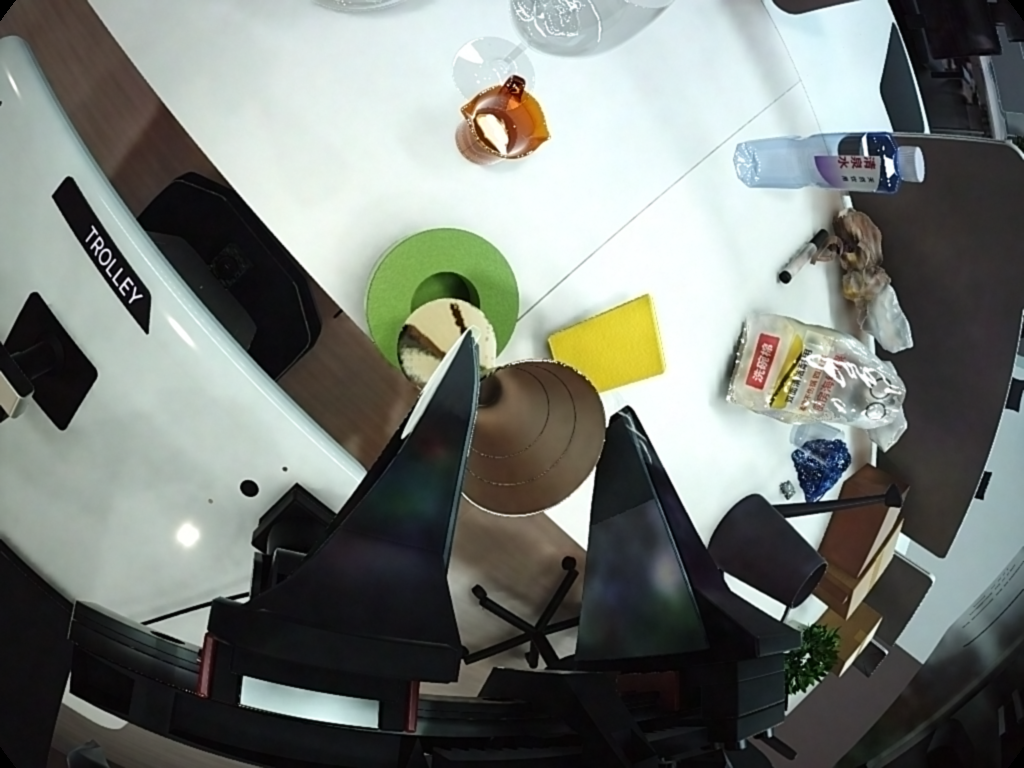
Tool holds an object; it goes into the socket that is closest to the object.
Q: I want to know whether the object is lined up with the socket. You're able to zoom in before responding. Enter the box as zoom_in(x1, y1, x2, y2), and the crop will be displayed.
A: zoom_in(300, 220, 620, 540)
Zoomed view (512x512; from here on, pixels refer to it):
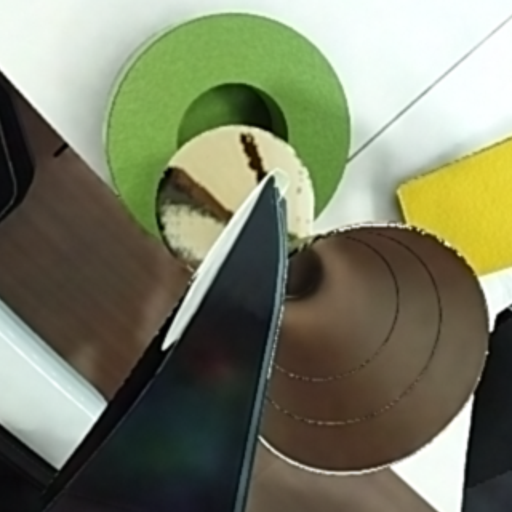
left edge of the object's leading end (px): (155, 213)
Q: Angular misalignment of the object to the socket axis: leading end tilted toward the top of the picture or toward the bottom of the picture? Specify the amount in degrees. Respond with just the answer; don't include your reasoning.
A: down, 3 degrees
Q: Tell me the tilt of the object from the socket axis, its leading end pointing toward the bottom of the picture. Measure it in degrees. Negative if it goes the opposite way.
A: 3
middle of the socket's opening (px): (233, 139)
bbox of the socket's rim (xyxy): [177, 83, 288, 195]
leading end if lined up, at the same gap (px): (301, 184)
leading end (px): (235, 206)
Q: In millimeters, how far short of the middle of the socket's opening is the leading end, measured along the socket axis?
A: Hard to tell at this size: roughly 73 to 107 mm. A closer look would settle it.
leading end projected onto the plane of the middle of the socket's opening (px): (186, 154)
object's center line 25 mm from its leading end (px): (250, 222)
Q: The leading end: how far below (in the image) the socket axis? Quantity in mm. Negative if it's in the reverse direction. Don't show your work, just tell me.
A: 5
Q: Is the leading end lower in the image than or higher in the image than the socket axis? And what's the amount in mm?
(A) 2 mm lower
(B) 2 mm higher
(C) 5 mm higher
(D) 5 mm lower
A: D
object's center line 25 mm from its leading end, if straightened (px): (255, 226)
